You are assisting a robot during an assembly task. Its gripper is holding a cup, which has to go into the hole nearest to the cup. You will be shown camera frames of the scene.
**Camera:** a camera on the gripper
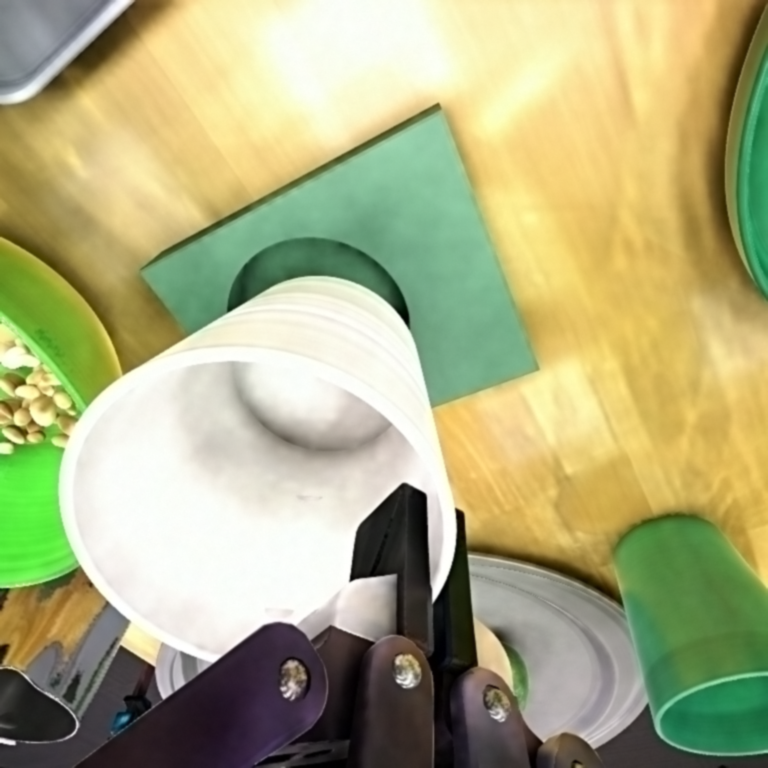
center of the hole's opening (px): (318, 328)
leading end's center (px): (324, 370)
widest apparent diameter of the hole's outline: 186 px
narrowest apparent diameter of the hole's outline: 160 px
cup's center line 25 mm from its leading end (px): (311, 402)
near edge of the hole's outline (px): (343, 242)
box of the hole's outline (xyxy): [227, 237, 409, 401]
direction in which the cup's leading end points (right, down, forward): [0.03, -0.39, 0.92]
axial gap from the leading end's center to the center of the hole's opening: 23 mm
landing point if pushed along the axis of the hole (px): (333, 337)
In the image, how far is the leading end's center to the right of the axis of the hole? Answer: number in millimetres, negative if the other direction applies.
6
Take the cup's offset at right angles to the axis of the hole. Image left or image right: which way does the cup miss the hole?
Image right
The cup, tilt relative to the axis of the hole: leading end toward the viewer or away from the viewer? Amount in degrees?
11° away
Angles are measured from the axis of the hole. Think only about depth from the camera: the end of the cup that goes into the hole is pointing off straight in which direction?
Away from the camera
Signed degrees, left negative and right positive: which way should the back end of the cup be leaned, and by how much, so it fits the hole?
+3°
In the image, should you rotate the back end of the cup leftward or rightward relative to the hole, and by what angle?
Rightward, 3°
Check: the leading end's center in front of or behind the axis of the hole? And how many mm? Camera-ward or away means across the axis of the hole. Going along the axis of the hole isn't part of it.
2 mm behind
